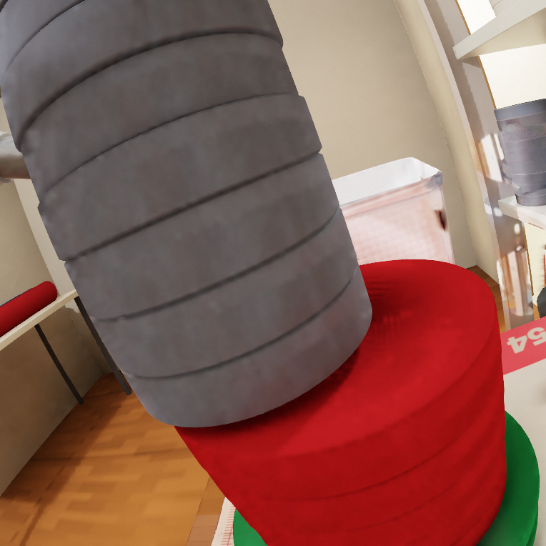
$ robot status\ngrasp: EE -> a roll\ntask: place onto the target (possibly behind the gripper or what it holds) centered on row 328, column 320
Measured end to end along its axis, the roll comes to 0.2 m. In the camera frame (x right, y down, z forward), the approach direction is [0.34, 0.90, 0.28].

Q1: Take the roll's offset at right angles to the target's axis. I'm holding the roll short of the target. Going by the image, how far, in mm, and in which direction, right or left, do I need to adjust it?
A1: 34.8 mm, right
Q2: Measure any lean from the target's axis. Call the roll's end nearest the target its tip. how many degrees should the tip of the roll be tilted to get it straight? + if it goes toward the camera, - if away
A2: +2°
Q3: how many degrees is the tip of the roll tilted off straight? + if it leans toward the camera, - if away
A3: -2°
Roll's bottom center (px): (251, 342)
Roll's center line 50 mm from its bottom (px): (210, 251)
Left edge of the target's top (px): (167, 389)
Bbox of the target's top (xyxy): [167, 258, 494, 456]
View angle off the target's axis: 65°
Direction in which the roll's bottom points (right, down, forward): [0.33, 0.89, 0.31]
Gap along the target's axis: 6.9 mm
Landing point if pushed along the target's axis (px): (256, 354)
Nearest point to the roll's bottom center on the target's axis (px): (316, 316)
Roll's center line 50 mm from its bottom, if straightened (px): (210, 250)
